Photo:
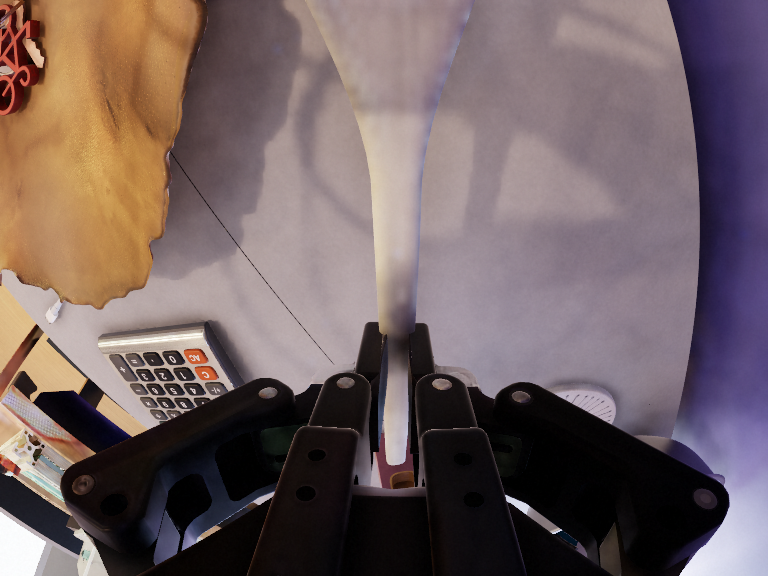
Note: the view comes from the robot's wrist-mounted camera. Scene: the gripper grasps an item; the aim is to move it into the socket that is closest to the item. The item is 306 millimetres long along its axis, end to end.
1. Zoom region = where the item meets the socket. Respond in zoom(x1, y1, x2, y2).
zoom(340, 410, 450, 520)
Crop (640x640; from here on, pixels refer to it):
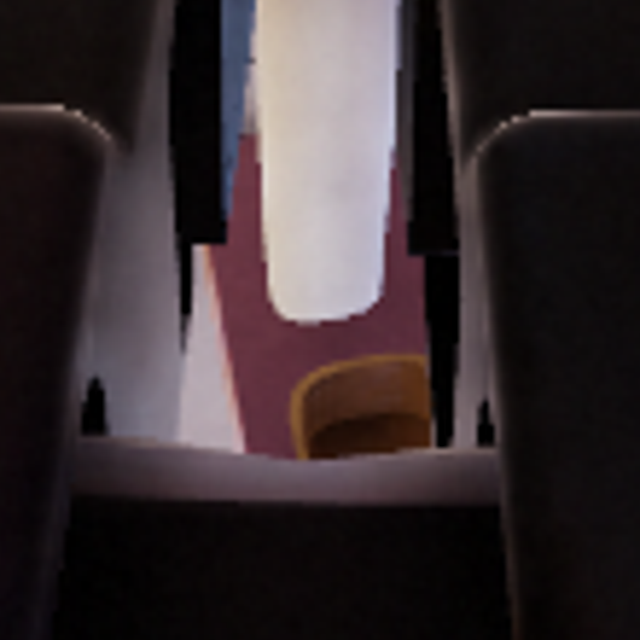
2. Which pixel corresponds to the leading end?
(324, 283)
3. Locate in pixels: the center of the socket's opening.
(377, 422)
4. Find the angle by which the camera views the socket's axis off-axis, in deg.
25
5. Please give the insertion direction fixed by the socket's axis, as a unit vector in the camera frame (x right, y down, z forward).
[0.04, 0.80, 0.59]
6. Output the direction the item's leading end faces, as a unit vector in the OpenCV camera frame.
[0.03, 0.73, 0.69]
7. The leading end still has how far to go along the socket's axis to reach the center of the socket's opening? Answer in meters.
0.0285 m
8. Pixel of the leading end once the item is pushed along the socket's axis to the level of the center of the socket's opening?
(326, 399)
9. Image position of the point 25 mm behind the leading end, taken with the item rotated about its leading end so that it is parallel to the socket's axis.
(321, 159)
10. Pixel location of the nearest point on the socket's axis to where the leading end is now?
(380, 308)
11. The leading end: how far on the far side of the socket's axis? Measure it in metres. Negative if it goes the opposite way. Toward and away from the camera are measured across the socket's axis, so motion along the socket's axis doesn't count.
0.0030
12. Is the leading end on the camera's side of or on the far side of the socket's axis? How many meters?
0.0030 m to the far side
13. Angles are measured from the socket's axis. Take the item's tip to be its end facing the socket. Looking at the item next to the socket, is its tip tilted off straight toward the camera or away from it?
Its tip is tilted off away from the camera.
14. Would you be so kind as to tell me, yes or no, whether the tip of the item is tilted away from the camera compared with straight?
Yes
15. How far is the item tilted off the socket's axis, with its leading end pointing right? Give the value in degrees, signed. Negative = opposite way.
-1
